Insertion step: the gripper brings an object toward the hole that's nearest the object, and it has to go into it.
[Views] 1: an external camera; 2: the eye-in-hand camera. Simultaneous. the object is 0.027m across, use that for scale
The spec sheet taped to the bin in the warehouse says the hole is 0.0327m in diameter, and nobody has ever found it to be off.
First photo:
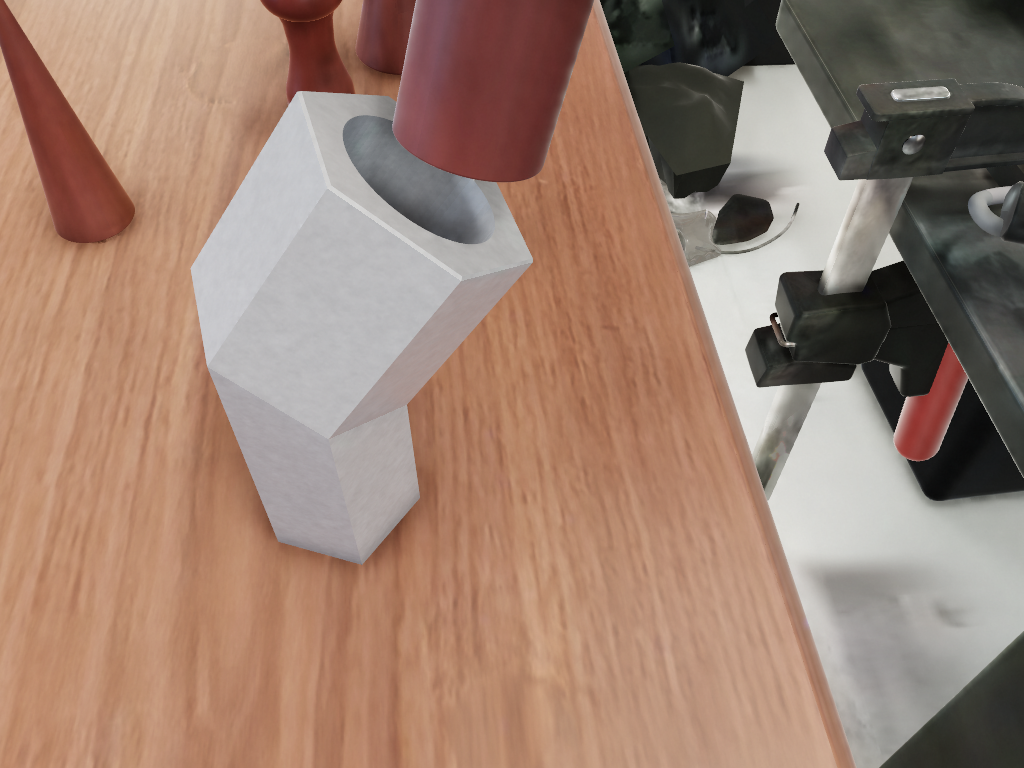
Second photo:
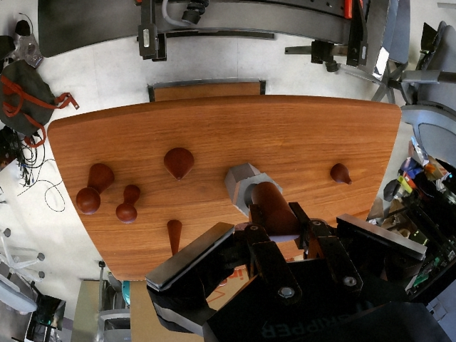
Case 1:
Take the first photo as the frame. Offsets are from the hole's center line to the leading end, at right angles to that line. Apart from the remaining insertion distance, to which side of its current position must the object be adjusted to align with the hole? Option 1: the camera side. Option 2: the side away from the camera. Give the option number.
2

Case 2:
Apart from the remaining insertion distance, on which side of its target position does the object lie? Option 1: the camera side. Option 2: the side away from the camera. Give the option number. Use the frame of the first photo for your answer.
1

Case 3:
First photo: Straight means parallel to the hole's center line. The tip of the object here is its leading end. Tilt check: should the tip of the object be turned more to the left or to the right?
left

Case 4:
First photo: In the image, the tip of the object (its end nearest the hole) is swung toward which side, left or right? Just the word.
right

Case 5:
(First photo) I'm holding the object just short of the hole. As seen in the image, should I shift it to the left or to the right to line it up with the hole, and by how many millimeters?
To the left, 3 mm

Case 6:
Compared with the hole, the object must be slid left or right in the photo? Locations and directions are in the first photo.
Left

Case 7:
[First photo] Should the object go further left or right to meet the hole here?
left
